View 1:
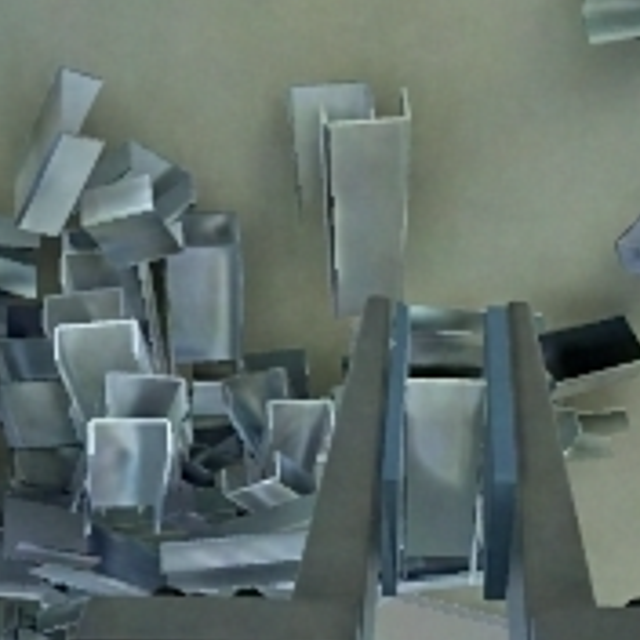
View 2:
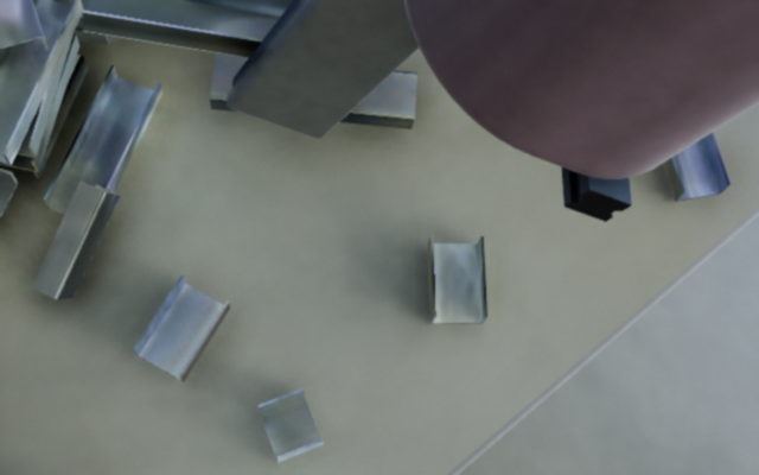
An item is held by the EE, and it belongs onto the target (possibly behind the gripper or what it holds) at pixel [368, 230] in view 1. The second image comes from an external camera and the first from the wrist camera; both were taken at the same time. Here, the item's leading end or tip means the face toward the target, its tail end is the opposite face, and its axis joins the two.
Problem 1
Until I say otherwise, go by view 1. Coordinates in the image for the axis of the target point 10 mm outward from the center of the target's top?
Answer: (375, 280)

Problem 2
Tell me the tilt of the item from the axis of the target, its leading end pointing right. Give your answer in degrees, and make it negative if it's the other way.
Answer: 9

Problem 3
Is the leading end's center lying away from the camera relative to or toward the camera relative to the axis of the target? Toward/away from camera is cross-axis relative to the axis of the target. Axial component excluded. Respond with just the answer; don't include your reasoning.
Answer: away

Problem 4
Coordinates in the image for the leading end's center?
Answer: (442, 475)

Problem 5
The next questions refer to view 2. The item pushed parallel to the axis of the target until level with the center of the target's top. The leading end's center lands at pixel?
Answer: (221, 104)

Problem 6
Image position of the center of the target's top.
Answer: (315, 84)

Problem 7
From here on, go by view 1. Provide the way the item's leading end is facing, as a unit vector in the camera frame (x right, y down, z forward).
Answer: [-0.01, -0.80, 0.60]

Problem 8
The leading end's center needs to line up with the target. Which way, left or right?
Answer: left

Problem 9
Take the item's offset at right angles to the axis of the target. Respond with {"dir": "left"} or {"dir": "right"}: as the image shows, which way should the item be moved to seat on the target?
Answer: {"dir": "left"}

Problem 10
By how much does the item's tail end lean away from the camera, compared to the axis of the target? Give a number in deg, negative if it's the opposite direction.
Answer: -8

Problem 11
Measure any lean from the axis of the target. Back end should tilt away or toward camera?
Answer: away

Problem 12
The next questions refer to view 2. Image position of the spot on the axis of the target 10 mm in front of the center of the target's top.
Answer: (316, 63)

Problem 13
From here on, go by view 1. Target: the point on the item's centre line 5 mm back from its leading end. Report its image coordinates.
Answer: (441, 501)

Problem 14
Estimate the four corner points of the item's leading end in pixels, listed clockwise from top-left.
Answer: (403, 377), (490, 380), (473, 553), (403, 552)

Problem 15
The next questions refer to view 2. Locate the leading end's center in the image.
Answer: (214, 29)

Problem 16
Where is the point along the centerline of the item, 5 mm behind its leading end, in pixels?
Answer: (216, 13)

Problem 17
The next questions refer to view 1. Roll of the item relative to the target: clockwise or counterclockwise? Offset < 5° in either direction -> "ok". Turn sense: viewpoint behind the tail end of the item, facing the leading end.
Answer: ok

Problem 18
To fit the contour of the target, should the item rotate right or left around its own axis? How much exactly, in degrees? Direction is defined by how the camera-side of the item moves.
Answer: right, 1°

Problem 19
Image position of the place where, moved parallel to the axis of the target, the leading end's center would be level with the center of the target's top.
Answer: (413, 302)

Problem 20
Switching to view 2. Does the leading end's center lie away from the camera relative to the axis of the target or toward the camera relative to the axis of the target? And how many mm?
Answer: toward, 5.4 mm
